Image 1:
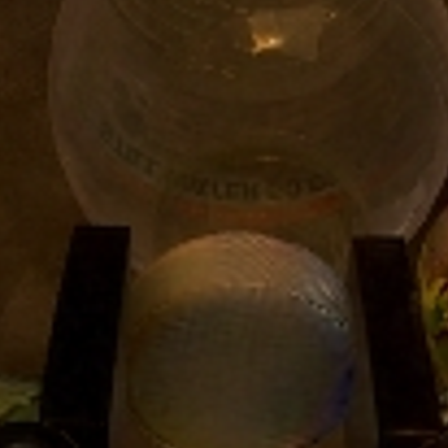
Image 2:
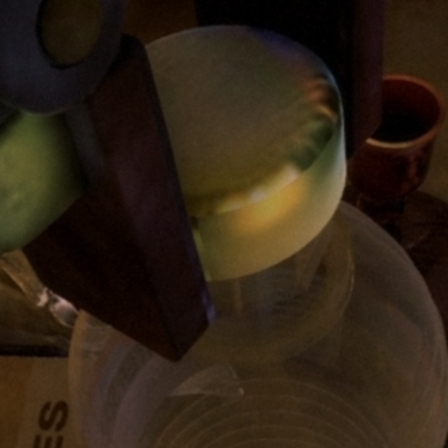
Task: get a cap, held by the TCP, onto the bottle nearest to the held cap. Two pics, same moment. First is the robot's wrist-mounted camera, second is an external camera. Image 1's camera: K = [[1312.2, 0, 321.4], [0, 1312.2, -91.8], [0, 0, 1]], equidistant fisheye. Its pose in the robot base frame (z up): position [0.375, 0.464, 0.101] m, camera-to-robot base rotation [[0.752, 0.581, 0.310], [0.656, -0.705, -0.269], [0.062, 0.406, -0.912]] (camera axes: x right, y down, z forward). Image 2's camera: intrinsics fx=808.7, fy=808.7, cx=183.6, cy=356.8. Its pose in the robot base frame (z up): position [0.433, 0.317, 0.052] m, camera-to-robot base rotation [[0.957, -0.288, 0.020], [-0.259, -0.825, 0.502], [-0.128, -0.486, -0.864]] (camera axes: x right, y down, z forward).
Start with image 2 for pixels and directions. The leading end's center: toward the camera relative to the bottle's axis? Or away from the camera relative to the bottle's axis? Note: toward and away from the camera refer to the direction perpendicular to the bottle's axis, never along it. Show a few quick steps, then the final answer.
Image 2: leading end at (216, 180), bottle at (235, 204)
Image 1: leading end at (238, 329), bottle at (262, 288)
Let g be the gap along the axis, d the offset away from image 2's camera, and s the offset to the right in image 2
s ≈ -1.9 mm
In image 2 it looks 3.0 mm out along the axis: 0.64 g + 0.77 d + 0.01 s = 3.0
In image 1 it looks 5.0 mm out along the axis: 0.65 g - 0.46 d + 0.6 s = 5.0
Solving: g = 7.7 mm, d = -2.5 mm
So: toward
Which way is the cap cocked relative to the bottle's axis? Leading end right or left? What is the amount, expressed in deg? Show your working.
Leading end at (216, 180)
10 mm back along its center line: (202, 113)
If it were straight, that would be at (207, 115)
The difference has a component of 5.0 px left
At about 9.6 px/mm, that's 5.0 / 9.6 = 0.5 mm
Its rear end leans asin(0.5 / 10) = 3° that way, so its leading end points right
So: right, 3°
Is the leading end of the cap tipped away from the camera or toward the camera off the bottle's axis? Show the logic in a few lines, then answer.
If it were straight, the cap would be seen about 42° from end-on
It's seen about 45° from end-on
Its rear end leans 45 - 42 = 3° away from the camera, so its leading end points toward the camera
So: toward
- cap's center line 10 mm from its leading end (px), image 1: (239, 381)
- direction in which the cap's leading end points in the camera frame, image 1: [-0.07, -0.34, 0.94]
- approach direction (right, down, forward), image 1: [-0.06, -0.41, 0.91]
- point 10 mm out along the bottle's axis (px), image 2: (229, 147)
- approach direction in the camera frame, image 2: [0.13, 0.49, 0.86]
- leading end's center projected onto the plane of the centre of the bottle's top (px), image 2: (222, 222)
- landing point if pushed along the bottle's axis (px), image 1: (237, 288)
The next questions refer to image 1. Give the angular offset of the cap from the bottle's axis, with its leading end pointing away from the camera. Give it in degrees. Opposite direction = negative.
4
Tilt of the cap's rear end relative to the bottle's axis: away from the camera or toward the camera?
toward
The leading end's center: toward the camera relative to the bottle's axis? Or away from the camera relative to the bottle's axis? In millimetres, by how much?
away, 0.1 mm
